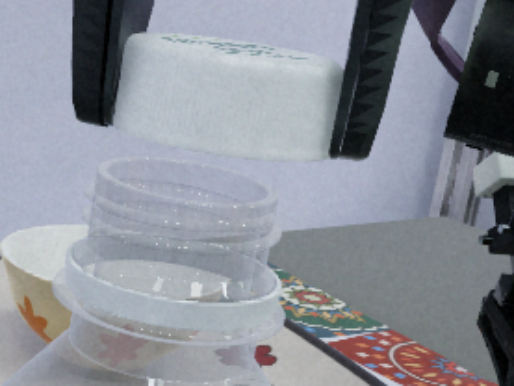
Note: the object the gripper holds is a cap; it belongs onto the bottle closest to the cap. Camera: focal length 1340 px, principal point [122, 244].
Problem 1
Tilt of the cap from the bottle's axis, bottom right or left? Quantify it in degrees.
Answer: right, 0.9 degrees
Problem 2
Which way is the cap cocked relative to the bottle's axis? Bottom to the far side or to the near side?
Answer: near side
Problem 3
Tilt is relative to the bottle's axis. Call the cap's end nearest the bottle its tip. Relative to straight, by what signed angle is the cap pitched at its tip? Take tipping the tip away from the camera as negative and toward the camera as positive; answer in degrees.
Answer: +2.6°
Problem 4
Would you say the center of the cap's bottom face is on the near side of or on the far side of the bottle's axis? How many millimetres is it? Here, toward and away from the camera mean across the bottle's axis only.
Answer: far side, 4.7 mm
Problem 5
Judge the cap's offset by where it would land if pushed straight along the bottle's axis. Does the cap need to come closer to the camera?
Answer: Yes.
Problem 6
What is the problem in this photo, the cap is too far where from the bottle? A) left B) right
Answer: B
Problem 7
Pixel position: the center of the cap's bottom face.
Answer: [221, 138]
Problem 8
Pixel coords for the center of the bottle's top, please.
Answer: [188, 179]
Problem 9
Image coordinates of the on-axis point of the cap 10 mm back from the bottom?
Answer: [232, 66]
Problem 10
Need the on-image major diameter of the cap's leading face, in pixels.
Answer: 222 px
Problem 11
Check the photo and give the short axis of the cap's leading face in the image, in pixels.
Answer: 33 px
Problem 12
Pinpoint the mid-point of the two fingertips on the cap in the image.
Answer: [229, 122]
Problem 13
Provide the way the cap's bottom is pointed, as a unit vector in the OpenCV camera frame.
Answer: [-0.13, 0.96, 0.23]
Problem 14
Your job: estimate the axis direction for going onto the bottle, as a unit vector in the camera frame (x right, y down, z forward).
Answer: [-0.14, 0.95, 0.28]
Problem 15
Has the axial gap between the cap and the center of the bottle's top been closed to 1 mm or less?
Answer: no
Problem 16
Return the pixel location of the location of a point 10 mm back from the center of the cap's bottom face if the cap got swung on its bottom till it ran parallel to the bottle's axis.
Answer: [233, 66]
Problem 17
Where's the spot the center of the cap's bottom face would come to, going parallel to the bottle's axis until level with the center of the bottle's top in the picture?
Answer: [215, 176]
